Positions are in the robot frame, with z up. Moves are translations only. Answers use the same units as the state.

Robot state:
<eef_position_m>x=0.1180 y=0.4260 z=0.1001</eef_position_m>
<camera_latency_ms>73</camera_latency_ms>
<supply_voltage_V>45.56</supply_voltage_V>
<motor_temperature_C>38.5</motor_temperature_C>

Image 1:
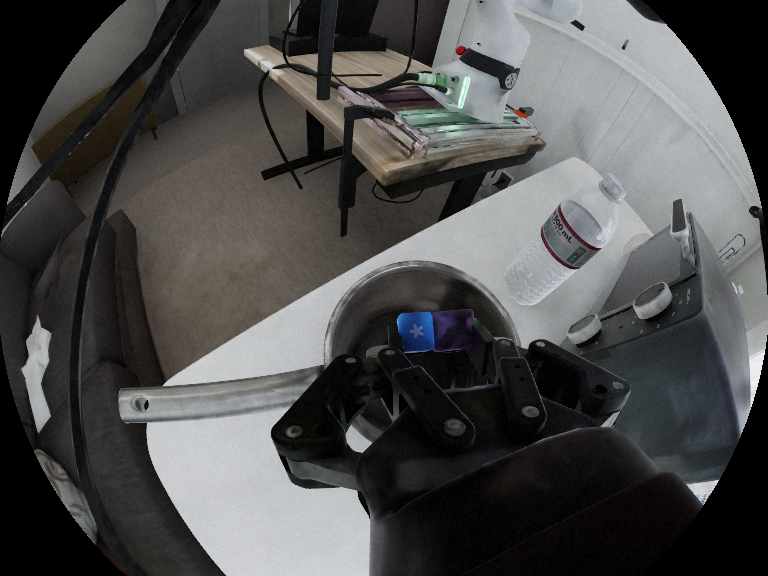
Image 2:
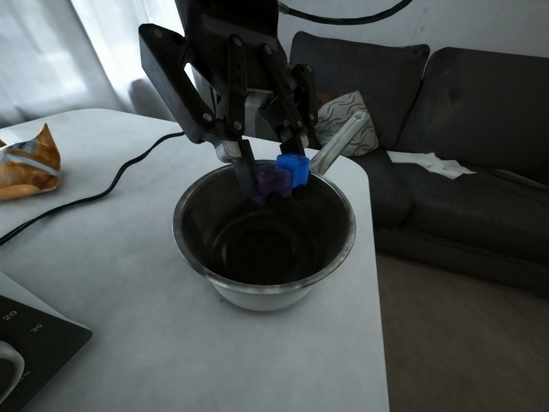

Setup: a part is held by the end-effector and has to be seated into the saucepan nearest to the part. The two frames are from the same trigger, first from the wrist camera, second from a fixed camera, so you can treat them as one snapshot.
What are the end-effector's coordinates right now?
x=0.1180 y=0.4260 z=0.1001

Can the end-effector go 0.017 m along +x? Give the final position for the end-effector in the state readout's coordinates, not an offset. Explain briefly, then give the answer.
Now at x=0.1180 y=0.4260 z=0.1001
Move by x=0.0170 y=0.0000 z=0.0000
x: 0.1180 + 0.0170 = 0.1350
y: 0.4260 + 0.0000 = 0.4260
z: 0.1001 + 0.0000 = 0.1001
=> x=0.1350 y=0.4260 z=0.1001
